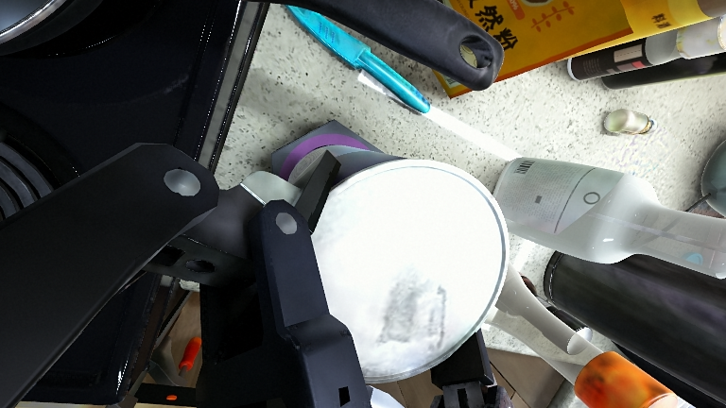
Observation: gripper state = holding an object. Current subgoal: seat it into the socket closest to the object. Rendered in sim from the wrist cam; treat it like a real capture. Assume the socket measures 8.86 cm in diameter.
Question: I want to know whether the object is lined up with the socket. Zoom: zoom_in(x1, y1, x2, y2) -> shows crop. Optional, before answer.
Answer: zoom_in(190, 140, 450, 400)
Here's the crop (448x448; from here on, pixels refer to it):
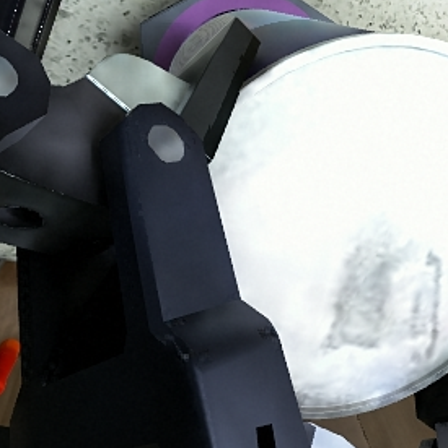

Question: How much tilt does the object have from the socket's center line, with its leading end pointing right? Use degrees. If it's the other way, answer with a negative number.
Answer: -1

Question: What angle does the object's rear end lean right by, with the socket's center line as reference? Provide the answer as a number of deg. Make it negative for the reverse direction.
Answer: +1

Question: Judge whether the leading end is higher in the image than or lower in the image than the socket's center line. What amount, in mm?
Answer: 3.9 mm higher

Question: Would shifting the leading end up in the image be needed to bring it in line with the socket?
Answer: No
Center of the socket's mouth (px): (247, 84)
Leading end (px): (254, 96)
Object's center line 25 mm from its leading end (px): (263, 108)
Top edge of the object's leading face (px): (251, 9)
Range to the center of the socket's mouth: 26.5 cm
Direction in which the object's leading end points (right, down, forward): [-0.26, -0.25, 0.93]
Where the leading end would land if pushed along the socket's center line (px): (240, 78)
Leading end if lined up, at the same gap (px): (261, 103)
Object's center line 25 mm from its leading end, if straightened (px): (263, 108)
